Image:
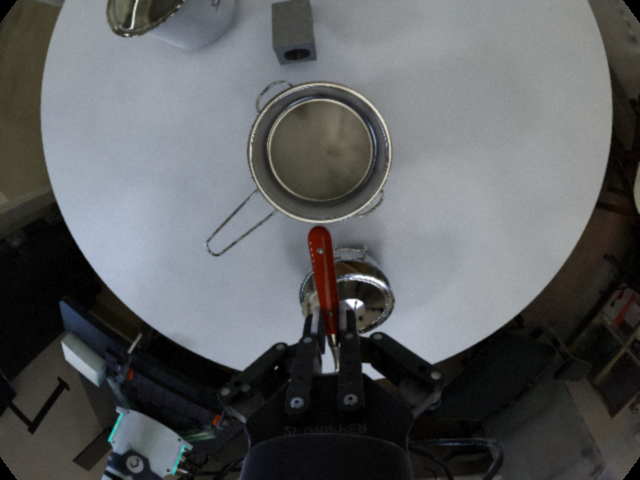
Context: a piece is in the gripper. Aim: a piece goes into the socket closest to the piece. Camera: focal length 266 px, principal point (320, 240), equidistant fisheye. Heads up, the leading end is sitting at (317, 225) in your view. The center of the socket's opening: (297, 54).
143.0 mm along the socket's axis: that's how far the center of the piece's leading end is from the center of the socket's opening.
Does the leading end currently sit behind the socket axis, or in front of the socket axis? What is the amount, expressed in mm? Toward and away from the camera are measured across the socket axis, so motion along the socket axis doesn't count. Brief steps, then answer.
Leading end at (317, 225), socket at (297, 54)
Gap along the axis ≈ 143.0 mm
Pushed straight in, it lands at (302, 52)
Its miss has a component of 1.4 px toward the viewer
Scale that way ≈ 0.64 px/mm
Offset = 1.4 / 0.64 = 2.2 mm
Answer: 2.2 mm in front

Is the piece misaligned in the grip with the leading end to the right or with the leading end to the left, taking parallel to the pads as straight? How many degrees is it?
0°

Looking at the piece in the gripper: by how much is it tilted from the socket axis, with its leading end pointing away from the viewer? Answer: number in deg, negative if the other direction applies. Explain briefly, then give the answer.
If it were straight, the piece would be seen about 93° from end-on
It's seen about 97° from end-on
Its rear end leans 97 - 93 = 4° away from the viewer, so its leading end points toward the viewer
Answer: -4

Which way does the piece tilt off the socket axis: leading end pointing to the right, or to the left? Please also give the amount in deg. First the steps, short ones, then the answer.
Leading end at (317, 225)
50 mm back along its center line: (327, 289)
If it were straight, that would be at (323, 291)
The difference has a component of 4.2 px to the right
At about 1.31 px/mm, that's 4.2 / 1.31 = 3.2 mm
Its rear end leans asin(3.2 / 50) = 4° that way, so its leading end points to the left
Answer: 4° left

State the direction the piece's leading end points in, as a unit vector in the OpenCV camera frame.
[-0.15, -0.97, -0.18]

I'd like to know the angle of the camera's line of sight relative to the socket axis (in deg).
56
